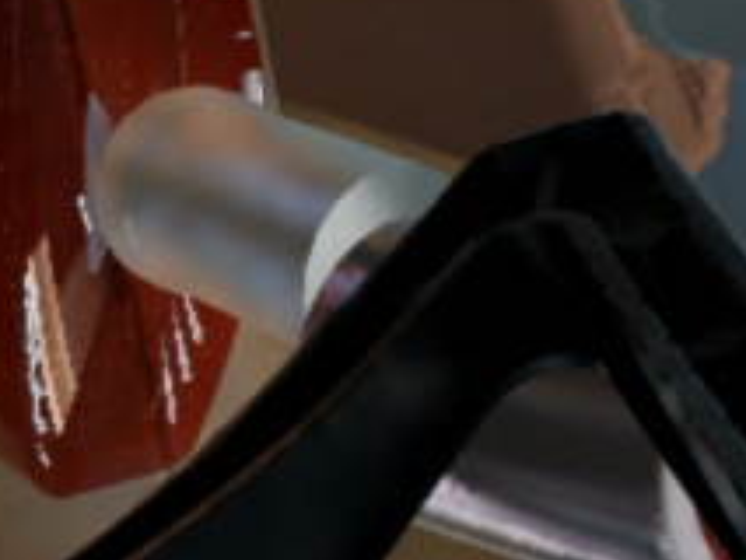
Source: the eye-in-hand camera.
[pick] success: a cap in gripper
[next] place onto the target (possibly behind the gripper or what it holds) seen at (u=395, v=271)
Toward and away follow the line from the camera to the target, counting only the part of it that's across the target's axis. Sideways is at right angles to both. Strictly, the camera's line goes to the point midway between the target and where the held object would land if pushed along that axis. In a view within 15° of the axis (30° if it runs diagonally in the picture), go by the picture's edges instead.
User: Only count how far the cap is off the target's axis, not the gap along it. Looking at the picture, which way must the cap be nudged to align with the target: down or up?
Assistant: Up
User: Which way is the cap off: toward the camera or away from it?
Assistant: Toward the camera, 2.5 mm.
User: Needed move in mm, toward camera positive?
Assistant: -2.5 mm
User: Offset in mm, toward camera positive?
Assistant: 2.5 mm
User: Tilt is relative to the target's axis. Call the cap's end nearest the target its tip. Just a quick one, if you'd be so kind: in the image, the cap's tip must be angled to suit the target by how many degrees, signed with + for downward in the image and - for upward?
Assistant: -8.1°
